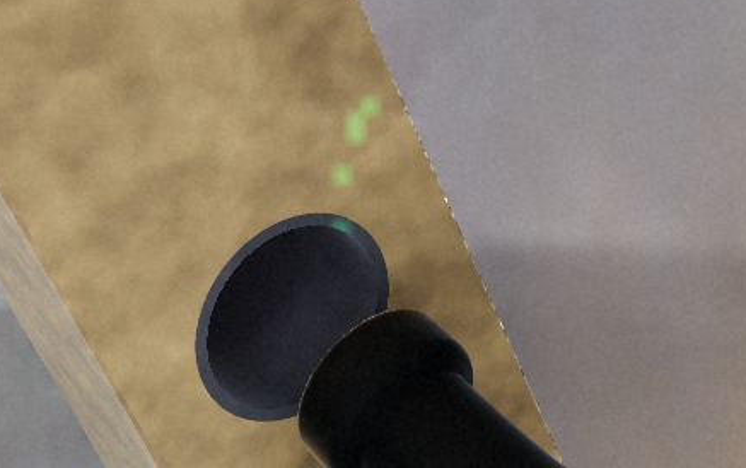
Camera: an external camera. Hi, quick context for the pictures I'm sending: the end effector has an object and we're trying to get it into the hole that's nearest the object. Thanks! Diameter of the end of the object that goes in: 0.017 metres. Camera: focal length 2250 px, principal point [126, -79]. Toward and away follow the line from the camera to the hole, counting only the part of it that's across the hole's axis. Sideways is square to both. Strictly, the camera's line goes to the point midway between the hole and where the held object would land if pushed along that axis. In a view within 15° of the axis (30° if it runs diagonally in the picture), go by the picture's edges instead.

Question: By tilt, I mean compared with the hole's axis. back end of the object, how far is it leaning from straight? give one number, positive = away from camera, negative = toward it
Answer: +14°
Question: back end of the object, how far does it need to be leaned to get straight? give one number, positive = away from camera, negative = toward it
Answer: -14°
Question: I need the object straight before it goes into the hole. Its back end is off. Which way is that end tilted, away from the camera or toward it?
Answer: Away from the camera.
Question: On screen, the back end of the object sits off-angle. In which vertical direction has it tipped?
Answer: Down
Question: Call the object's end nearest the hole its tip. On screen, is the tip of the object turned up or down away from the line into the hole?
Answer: up
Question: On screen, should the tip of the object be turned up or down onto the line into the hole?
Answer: down
